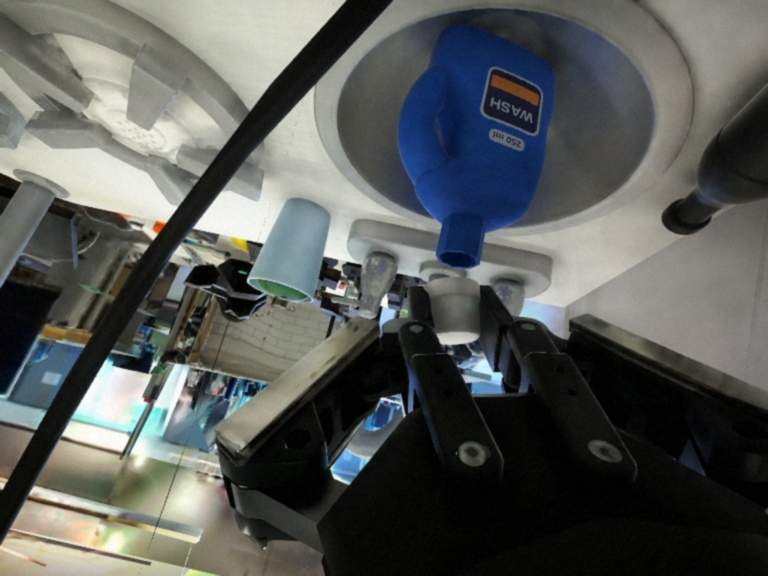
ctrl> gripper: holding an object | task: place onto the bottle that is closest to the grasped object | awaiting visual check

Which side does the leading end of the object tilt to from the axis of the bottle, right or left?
Left

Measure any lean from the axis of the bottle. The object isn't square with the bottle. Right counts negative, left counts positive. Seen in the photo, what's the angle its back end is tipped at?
-14°

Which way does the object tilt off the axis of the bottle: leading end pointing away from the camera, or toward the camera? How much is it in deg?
4 degrees away

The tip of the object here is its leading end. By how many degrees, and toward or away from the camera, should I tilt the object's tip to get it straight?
4 degrees, toward the camera.

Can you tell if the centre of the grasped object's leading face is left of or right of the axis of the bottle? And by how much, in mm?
0.7 mm left
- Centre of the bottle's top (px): [457, 260]
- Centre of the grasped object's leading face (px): [450, 288]
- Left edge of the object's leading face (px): [421, 289]
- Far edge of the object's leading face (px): [448, 298]
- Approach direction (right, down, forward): [0.23, -0.92, 0.31]
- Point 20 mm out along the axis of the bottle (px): [449, 301]
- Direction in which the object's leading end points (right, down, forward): [0.00, -0.92, 0.39]
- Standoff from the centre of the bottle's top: 14.2 mm
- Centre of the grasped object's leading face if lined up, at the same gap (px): [451, 288]
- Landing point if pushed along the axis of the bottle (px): [456, 259]
